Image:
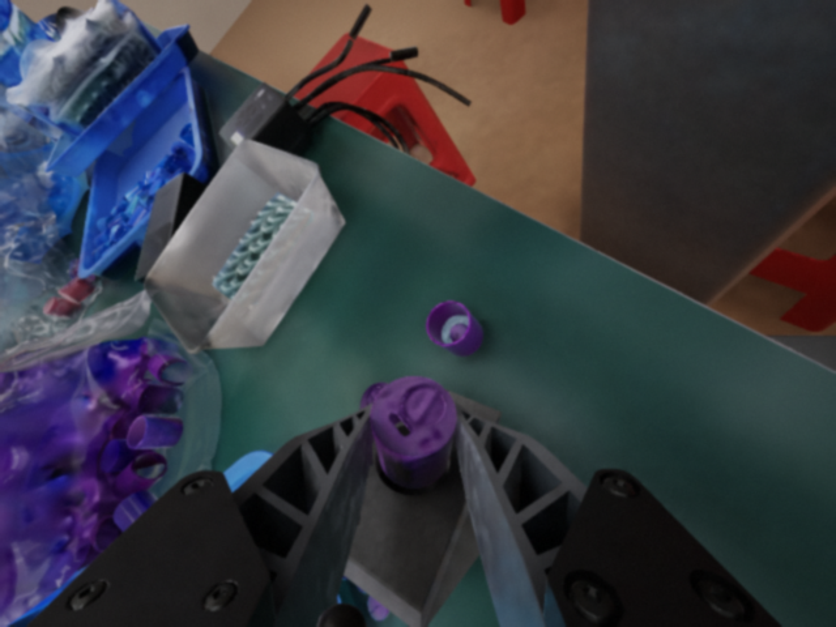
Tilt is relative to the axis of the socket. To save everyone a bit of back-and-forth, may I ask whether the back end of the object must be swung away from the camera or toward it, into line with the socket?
Away
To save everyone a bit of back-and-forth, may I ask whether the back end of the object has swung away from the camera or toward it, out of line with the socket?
Toward
